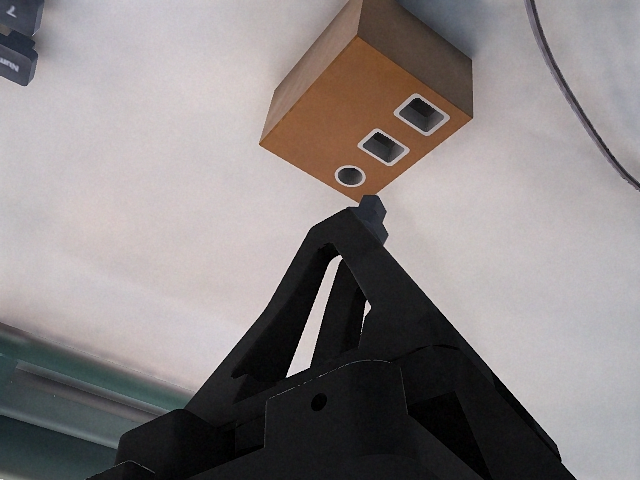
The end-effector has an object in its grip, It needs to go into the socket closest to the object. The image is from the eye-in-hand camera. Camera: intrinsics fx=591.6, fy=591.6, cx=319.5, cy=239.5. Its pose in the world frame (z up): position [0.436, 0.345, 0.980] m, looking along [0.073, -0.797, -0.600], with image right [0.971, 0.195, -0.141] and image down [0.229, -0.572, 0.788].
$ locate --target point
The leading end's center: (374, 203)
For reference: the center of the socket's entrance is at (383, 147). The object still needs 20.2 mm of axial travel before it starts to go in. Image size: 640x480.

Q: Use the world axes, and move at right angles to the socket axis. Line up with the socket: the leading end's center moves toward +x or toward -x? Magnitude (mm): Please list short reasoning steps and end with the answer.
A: Move to the right ≈ 0.7 mm, along [0.98, 0.20, 0.00]
Move away from the viewer ≈ -4.5 mm, along [0.20, -0.98, 0.00]
x: 0.7 × 0.98 + -4.5 × 0.2 = -0.2 mm
Answer: 0.2 mm -x
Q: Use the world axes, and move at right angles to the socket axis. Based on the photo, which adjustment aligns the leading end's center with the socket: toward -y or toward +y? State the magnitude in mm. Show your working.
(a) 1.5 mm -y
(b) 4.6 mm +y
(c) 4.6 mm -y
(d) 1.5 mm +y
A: Move to the right ≈ 0.7 mm, along [0.98, 0.20, 0.00]
Move away from the viewer ≈ -4.5 mm, along [0.20, -0.98, 0.00]
y: 0.7 × 0.2 + -4.5 × -0.98 = 4.6 mm
Answer: b
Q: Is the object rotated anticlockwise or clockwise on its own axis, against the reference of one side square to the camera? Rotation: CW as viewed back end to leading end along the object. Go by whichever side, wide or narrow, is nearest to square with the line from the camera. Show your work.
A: Across its leading end, its midline runs from (367, 203) to (382, 204)
Square to the camera, that would run from (366, 200) to (383, 207)
So it's rolled about 34° anticlockwise
Answer: anticlockwise
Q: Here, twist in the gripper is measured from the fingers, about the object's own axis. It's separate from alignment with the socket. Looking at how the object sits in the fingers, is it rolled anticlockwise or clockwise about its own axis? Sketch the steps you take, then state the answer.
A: Across its leading end, its midline runs from (367, 203) to (382, 204)
Square in the fingers, that would run from (367, 204) to (382, 202)
So it's rolled about 12° clockwise
Answer: clockwise
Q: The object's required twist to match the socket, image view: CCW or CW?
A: CCW
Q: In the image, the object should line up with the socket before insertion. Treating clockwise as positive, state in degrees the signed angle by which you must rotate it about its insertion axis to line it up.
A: -31°
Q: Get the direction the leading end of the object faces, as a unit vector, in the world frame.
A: [0.20, 0.15, -0.97]
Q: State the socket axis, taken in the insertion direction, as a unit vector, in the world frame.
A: [0.00, 0.00, -1.00]
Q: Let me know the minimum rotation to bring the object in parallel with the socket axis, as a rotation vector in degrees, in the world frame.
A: [-9, 12, 0]
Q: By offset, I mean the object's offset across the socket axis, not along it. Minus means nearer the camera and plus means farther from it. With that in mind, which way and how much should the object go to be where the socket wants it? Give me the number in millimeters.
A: -4.5 mm
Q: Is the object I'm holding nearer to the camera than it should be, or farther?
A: It's farther than it should be.
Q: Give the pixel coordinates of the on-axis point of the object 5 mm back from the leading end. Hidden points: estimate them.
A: (369, 216)
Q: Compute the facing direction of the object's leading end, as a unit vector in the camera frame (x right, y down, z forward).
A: [0.36, -0.80, 0.47]
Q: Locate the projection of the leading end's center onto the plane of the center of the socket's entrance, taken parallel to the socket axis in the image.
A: (380, 157)
